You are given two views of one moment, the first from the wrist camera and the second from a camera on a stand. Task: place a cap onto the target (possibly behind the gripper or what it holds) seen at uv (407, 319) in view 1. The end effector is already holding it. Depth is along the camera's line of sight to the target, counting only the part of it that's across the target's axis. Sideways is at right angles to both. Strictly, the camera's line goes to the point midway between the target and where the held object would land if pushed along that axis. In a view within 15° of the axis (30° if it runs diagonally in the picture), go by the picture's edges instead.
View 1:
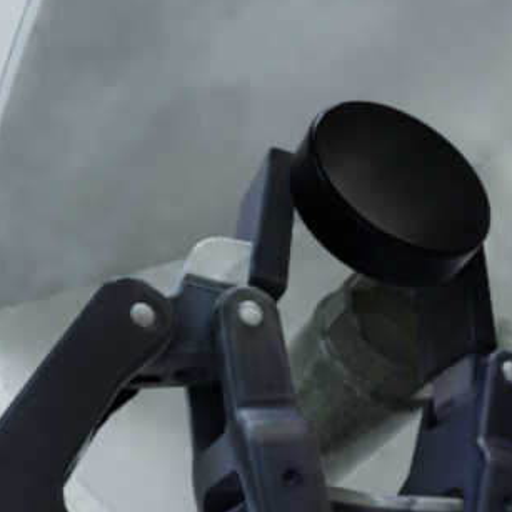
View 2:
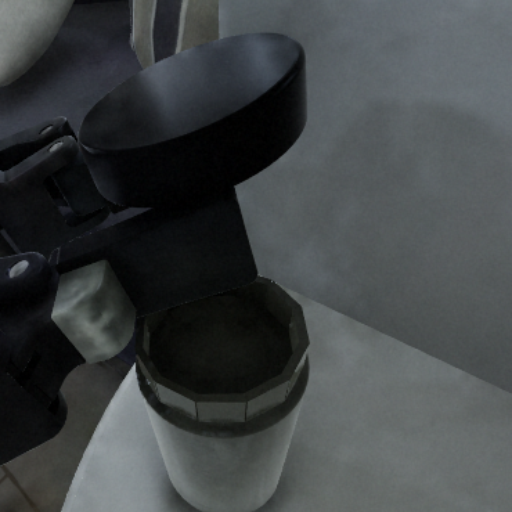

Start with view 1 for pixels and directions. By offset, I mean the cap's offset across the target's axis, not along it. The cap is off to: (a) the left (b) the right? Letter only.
a
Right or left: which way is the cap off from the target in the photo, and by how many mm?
Left, 23 mm
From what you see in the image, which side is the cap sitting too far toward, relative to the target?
The left
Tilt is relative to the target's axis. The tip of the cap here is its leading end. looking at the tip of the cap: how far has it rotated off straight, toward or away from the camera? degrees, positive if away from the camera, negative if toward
+10°
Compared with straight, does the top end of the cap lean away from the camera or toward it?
toward
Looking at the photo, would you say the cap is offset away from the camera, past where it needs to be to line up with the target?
No
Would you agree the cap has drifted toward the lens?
Yes
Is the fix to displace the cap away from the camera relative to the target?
Yes
